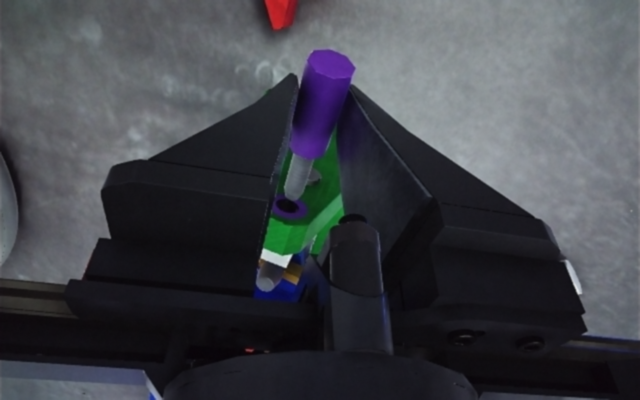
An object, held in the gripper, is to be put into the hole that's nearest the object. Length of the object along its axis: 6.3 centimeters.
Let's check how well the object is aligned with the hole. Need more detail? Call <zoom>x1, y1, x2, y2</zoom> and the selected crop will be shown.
<zoom>240, 110, 370, 240</zoom>
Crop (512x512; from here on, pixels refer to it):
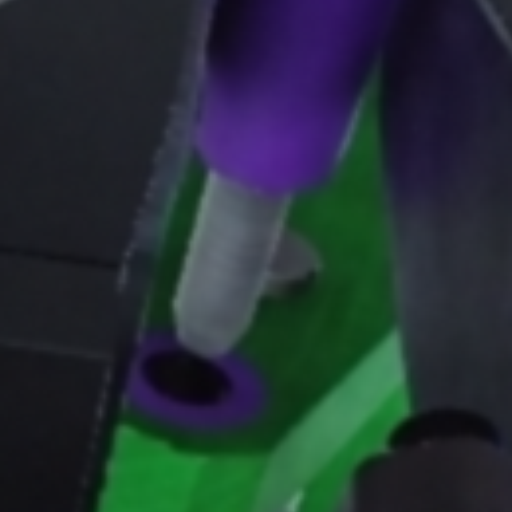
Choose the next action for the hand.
Swing the object's back end 20 deg further from the camera, pivoting on its leading end. Shift the object 0.7 mm to the left and 3.7 mm further from the camera. Then push it straight in.
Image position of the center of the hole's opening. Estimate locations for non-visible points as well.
(186,379)
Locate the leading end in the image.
(205,336)
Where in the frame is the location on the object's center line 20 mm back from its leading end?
(244,205)
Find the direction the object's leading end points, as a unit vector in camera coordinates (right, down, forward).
[-0.24, 0.61, 0.76]
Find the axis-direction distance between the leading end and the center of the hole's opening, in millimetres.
8.0
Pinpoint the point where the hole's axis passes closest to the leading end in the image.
(203,317)
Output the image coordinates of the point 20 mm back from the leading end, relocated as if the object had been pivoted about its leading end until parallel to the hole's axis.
(252,166)
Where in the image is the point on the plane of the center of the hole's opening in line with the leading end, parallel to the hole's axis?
(188,398)
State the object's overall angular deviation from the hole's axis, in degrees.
20
